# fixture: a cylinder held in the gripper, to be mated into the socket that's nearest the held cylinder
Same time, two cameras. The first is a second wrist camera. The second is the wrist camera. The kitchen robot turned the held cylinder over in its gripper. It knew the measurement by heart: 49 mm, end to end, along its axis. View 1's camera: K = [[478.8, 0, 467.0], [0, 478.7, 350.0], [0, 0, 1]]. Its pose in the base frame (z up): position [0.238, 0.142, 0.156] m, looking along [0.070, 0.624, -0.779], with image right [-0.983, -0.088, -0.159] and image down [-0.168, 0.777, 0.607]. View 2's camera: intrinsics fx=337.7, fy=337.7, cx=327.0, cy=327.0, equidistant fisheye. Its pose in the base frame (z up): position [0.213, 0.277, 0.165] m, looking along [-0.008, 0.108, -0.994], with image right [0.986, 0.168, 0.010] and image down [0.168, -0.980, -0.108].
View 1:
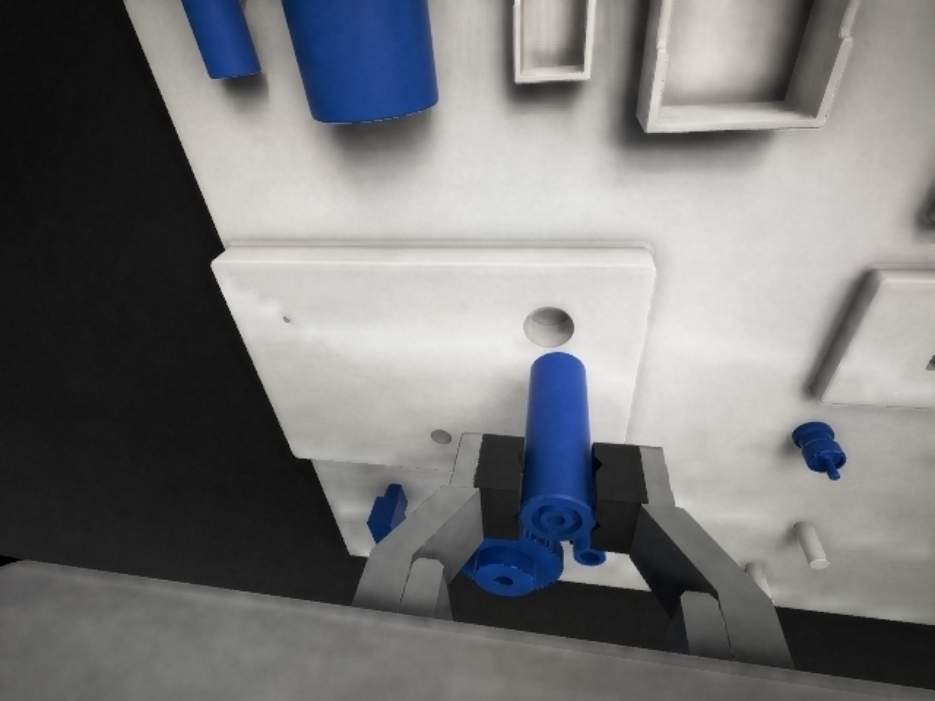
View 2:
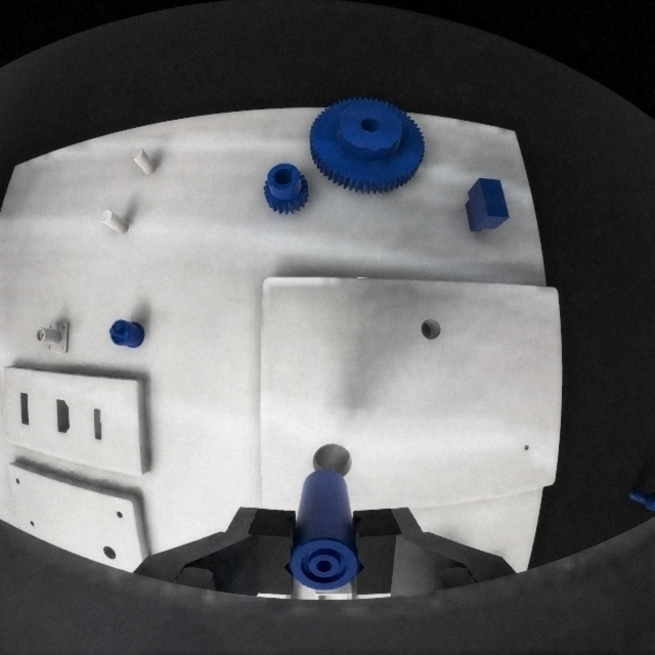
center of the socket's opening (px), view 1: (548, 328)
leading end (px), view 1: (557, 373)
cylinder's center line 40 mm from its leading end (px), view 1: (556, 484)
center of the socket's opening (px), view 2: (332, 462)
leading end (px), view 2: (324, 489)
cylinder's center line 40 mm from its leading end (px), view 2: (324, 546)
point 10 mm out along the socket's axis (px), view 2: (333, 468)
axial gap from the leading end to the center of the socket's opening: 26.4 mm
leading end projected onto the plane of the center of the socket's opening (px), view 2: (324, 467)
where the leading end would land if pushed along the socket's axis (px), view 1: (558, 322)
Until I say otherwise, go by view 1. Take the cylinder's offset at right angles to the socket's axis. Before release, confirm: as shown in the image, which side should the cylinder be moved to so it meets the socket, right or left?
Left
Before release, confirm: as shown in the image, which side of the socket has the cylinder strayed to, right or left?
Right
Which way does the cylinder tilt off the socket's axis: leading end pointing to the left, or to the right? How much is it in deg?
0°
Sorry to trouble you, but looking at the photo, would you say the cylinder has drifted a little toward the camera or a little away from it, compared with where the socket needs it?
toward
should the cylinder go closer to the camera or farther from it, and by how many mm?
farther from the camera, 2.6 mm
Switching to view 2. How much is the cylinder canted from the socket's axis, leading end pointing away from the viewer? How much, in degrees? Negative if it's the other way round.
-1
